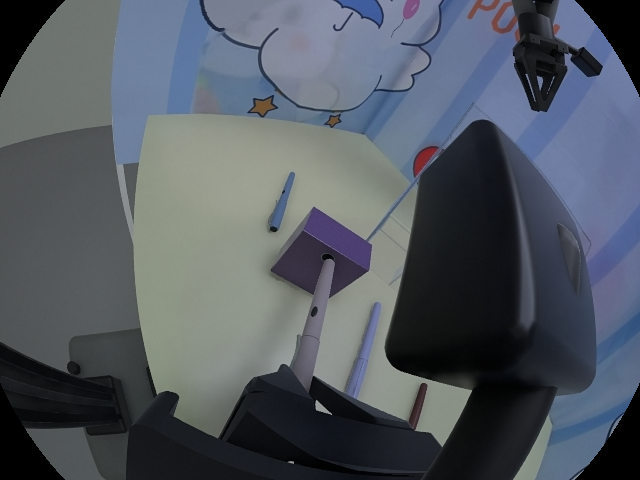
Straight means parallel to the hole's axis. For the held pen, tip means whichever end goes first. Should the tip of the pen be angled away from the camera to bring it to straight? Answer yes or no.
no

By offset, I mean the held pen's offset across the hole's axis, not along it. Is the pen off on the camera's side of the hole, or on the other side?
the camera's side

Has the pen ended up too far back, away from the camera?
No

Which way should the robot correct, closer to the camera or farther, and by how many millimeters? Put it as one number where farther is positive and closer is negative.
+4.1 mm

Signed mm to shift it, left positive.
2.6 mm
